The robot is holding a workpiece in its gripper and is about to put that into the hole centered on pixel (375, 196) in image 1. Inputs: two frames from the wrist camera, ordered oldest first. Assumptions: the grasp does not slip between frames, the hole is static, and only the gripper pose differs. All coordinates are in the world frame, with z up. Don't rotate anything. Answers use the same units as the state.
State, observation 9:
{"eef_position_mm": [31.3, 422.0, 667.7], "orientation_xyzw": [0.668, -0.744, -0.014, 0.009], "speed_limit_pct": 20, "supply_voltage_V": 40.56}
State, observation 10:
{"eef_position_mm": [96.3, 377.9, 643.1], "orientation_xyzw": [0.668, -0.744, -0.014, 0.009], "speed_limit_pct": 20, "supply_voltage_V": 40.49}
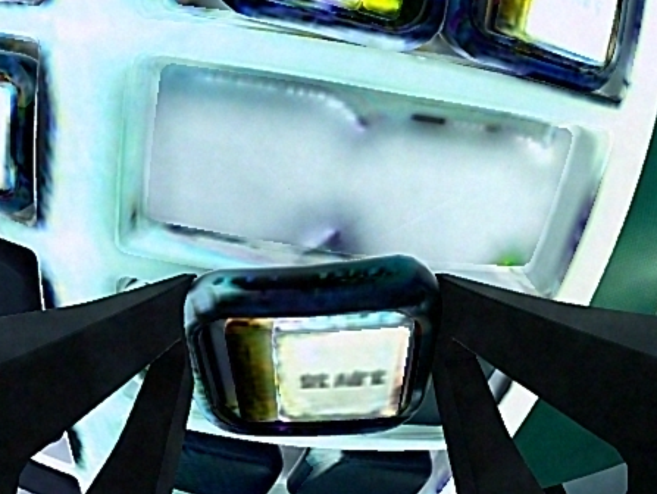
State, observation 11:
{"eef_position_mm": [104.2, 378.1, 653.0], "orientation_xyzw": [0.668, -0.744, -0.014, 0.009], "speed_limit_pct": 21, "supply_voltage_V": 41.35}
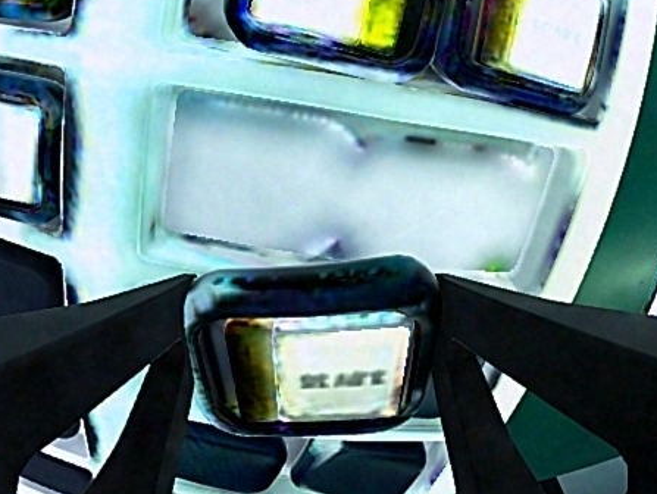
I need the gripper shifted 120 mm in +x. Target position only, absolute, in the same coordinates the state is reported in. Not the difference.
[224.2, 378.1, 653.0]
